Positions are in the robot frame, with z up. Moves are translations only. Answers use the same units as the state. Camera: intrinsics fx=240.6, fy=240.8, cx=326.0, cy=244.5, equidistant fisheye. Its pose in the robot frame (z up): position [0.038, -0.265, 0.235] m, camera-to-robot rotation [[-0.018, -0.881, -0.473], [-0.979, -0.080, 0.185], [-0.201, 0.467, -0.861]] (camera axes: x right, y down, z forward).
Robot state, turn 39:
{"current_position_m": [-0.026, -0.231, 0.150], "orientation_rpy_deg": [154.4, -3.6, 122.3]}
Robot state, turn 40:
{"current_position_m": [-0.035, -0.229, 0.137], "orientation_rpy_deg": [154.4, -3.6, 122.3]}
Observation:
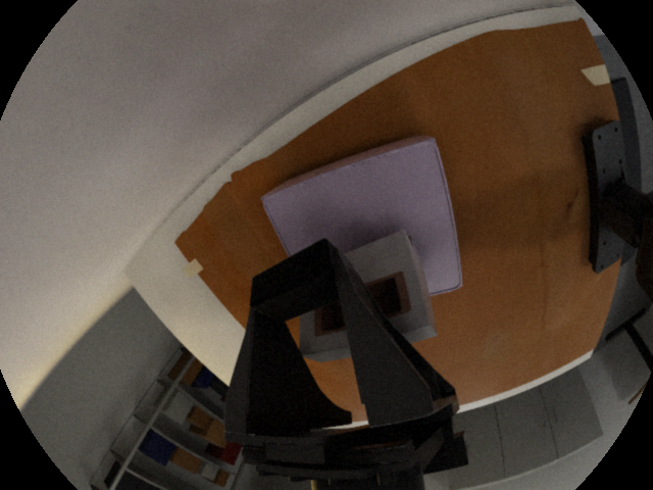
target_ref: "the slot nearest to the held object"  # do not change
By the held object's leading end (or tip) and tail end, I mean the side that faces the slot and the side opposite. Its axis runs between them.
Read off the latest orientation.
[154.4, -3.6, 122.3]
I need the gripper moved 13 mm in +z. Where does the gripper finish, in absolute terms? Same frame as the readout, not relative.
[-0.035, -0.229, 0.150]
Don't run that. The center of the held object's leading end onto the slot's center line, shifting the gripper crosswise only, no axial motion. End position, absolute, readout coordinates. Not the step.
[-0.029, -0.241, 0.138]
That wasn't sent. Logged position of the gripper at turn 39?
[-0.026, -0.231, 0.150]
